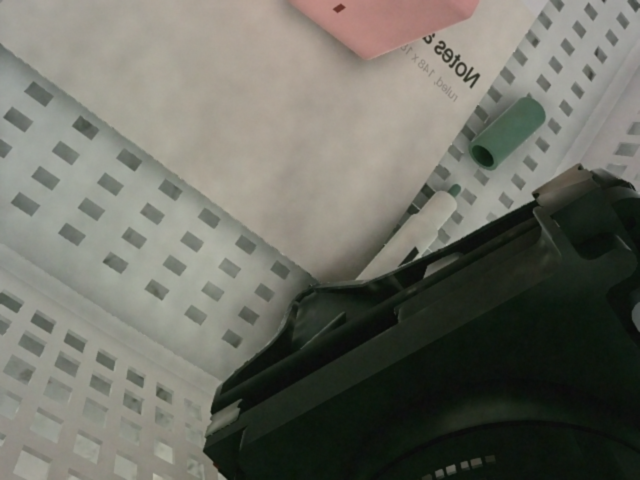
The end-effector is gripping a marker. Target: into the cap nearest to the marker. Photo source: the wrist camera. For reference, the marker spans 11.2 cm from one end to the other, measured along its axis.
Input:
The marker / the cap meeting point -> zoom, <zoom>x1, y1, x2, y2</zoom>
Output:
<zoom>410, 130, 520, 240</zoom>
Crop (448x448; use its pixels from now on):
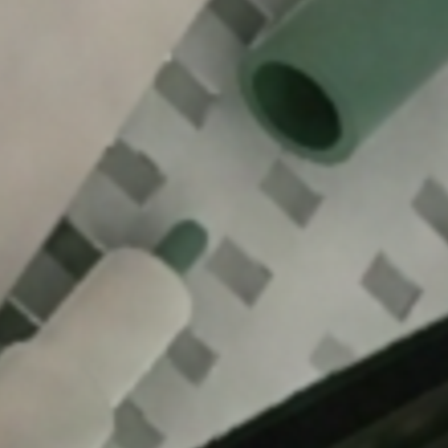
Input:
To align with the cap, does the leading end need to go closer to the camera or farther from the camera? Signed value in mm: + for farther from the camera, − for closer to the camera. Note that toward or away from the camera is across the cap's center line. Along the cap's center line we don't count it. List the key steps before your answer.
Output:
Leading end at (197, 228), cap at (296, 106)
Gap along the axis ≈ 11.9 mm
Pushed straight in, it lands at (278, 152)
Its miss has a component of 45.4 px farther from the camera
Scale that way ≈ 5.76 px/mm
Offset = 45.4 / 5.76 = 7.9 mm
Answer: -7.9
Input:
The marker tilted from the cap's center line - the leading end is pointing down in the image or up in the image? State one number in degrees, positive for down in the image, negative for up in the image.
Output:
-5
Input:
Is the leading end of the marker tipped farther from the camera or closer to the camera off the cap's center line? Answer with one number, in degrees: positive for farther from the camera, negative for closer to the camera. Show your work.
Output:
If it were straight, the marker would be seen about 61° from end-on
It's seen about 56° from end-on
Its back end leans 61 - 56 = 5° closer to the camera, so its leading end points farther from the camera
Answer: 5
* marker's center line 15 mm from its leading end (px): (108, 332)
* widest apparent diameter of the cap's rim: 110 px
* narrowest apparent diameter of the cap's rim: 60 px
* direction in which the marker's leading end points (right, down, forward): [0.64, -0.68, 0.37]
